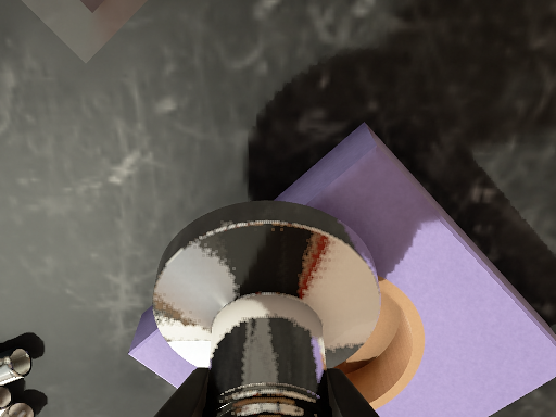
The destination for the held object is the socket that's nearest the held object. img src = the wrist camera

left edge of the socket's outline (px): (231, 356)
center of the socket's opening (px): (321, 350)

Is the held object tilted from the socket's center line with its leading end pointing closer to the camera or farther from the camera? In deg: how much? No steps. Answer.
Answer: 8.6 degrees closer

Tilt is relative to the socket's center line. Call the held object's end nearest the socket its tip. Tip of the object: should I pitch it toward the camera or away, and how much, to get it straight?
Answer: Away, 8.6°
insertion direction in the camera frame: [-0.01, -0.45, 0.89]
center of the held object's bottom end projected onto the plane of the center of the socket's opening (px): (267, 257)

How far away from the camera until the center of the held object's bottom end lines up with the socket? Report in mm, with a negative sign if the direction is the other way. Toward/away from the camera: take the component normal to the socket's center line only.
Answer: 36

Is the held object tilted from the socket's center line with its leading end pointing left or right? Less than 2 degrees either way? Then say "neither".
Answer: neither
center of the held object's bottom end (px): (267, 289)
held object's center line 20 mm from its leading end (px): (267, 352)
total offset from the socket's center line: 39 mm
